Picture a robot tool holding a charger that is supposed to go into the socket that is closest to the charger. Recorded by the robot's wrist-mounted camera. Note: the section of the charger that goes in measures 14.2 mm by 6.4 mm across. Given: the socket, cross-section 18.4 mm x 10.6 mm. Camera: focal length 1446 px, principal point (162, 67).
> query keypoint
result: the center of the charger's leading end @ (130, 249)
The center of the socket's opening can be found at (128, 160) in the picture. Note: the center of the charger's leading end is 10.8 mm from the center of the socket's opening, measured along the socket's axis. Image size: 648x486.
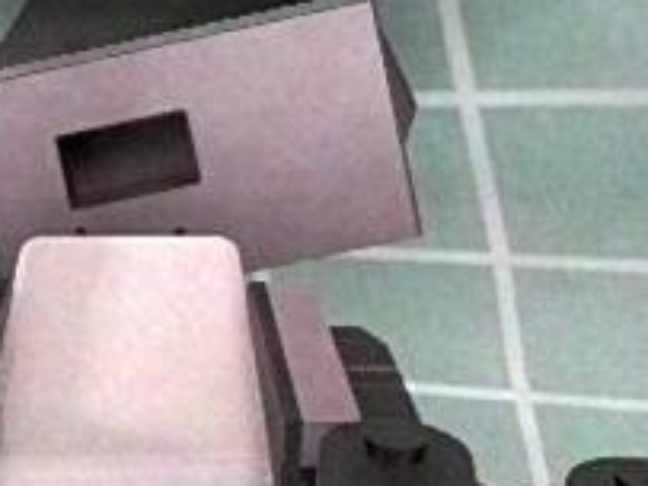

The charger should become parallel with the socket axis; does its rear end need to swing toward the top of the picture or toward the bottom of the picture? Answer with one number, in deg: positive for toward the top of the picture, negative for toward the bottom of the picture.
13
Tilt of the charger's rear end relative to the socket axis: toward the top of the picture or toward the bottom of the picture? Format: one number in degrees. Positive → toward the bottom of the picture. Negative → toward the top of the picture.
13
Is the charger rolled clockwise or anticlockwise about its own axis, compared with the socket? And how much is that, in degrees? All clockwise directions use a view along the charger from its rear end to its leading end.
Clockwise, 13 deg
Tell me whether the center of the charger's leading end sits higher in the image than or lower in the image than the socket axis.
Lower
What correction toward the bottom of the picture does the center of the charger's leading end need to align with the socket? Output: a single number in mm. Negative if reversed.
-10
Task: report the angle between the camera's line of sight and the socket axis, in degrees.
8 deg
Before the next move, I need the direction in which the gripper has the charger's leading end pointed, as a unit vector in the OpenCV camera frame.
[-0.02, -0.29, 0.96]
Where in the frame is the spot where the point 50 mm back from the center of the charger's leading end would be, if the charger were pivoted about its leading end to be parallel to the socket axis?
(117, 350)
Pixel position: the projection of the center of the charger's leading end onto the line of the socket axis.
(126, 171)
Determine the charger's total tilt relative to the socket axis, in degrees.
13 deg
